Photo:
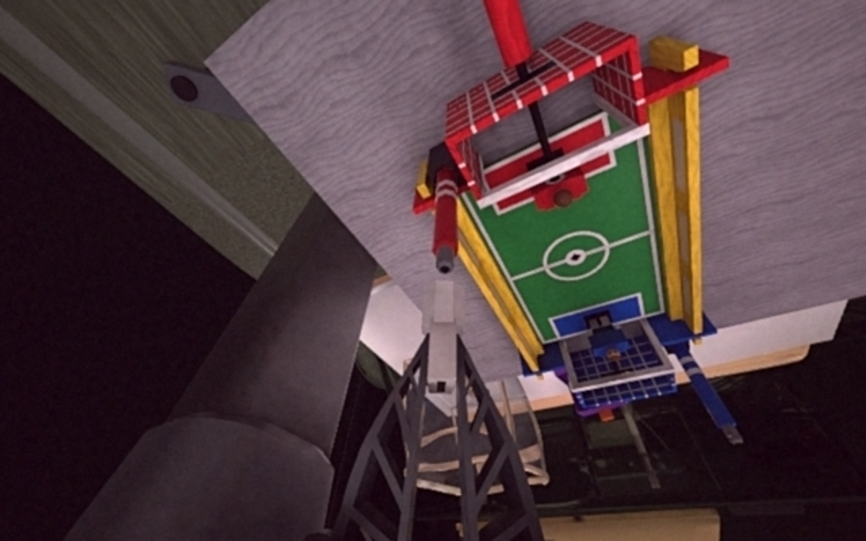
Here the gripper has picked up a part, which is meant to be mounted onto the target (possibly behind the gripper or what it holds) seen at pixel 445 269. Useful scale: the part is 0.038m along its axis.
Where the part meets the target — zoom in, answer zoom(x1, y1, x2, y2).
zoom(350, 230, 510, 390)
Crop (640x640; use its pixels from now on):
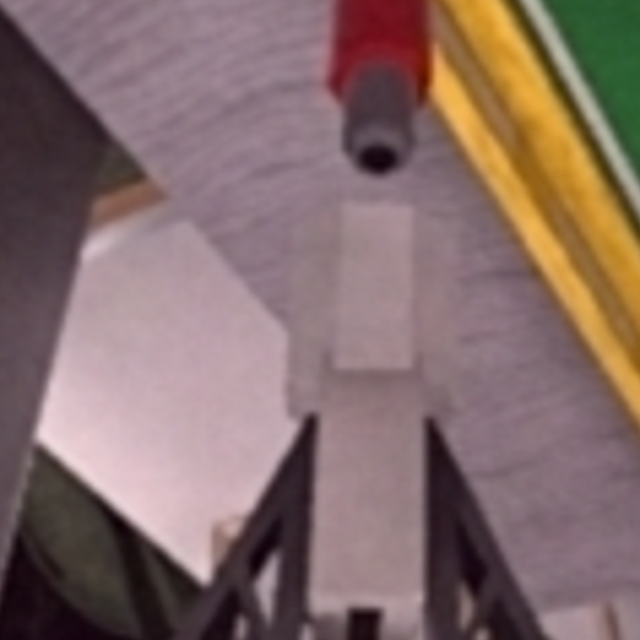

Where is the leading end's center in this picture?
(375, 242)

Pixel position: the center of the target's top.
(379, 157)

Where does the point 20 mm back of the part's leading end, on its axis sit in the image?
(370, 428)

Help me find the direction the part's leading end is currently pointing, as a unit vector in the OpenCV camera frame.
[0.05, -0.83, 0.56]

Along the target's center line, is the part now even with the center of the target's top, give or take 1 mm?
no

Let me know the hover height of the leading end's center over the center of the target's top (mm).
17

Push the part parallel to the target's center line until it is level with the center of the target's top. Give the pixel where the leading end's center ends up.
(378, 134)

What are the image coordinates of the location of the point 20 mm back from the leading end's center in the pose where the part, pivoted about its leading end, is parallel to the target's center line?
(372, 401)

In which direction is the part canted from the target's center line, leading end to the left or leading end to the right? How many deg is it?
0.4° right

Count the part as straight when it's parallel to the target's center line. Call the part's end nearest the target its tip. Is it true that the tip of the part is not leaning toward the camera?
No

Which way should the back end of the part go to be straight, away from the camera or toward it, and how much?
Toward the camera, 13.8 degrees.

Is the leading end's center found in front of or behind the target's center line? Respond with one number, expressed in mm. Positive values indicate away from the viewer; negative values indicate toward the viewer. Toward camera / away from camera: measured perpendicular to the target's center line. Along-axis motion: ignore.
-3
